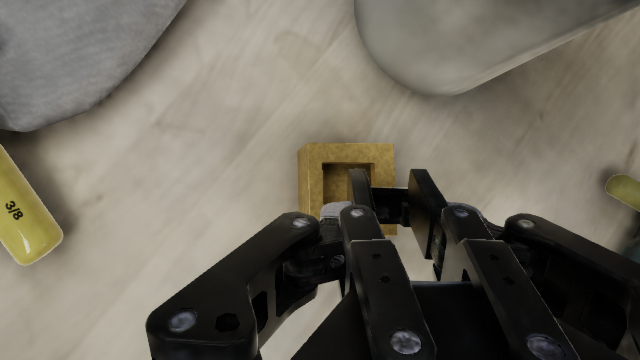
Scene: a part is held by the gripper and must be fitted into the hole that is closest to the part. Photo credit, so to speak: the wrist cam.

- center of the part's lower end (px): (382, 205)
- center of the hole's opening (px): (349, 183)
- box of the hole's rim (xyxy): [322, 161, 376, 205]
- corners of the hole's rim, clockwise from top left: (322, 162), (375, 161), (376, 204), (323, 205)
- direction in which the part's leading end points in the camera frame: [-0.02, -0.12, 0.99]
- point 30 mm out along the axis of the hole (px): (371, 178)
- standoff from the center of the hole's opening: 14 mm
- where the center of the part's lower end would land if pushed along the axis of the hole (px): (371, 205)
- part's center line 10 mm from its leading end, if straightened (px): (391, 205)
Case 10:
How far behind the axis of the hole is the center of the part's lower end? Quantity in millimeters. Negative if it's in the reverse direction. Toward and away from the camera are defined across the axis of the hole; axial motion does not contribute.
10
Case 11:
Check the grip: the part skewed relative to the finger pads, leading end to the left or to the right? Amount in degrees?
0°
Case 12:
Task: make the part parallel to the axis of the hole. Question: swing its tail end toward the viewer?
no
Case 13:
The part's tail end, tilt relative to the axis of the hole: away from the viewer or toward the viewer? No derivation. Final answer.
toward
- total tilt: 16°
